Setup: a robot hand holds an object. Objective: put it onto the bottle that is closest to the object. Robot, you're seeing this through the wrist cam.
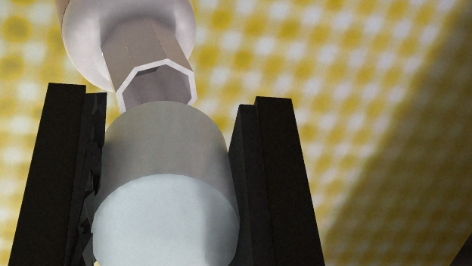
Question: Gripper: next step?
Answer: Swing the object's back end 10 deg to the right and 12 deg away from the viewer, pivoting on its leading end. Move the object 4 mm to the right and 8 mm away from the viewer. Then slide it straight on.
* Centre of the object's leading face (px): x=163, y=157
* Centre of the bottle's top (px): x=157, y=96
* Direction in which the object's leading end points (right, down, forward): [-0.05, -0.47, 0.88]
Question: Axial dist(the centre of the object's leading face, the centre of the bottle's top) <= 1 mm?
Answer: No
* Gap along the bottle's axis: 30 mm
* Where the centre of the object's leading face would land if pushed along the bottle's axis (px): x=132, y=77
